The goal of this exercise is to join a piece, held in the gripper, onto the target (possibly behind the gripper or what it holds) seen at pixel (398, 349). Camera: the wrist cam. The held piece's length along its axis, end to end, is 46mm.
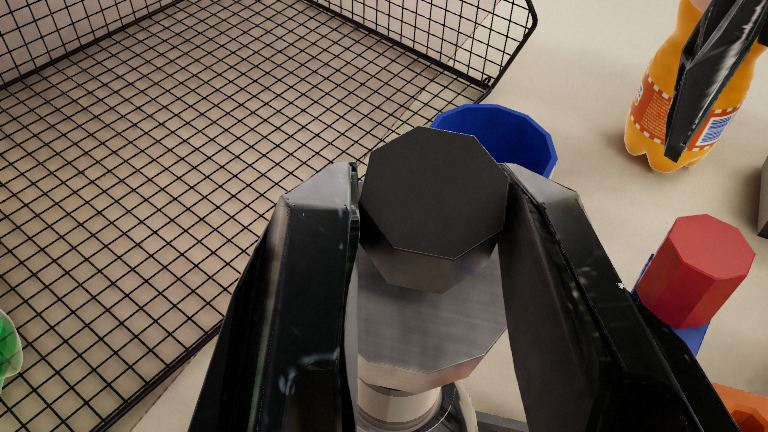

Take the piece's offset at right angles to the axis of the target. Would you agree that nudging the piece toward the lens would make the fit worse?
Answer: Yes

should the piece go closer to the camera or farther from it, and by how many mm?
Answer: farther from the camera, 5.4 mm

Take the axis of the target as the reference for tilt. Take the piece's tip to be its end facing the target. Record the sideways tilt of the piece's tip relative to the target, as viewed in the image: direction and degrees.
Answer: Left, 2°

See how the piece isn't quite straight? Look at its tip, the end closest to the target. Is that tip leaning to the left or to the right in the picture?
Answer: Left

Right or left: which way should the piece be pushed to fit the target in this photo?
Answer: It should be pushed to the left.

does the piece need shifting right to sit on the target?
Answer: no

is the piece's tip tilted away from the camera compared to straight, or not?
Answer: yes

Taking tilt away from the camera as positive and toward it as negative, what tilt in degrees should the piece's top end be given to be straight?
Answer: +15°

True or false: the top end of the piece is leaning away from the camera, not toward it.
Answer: False
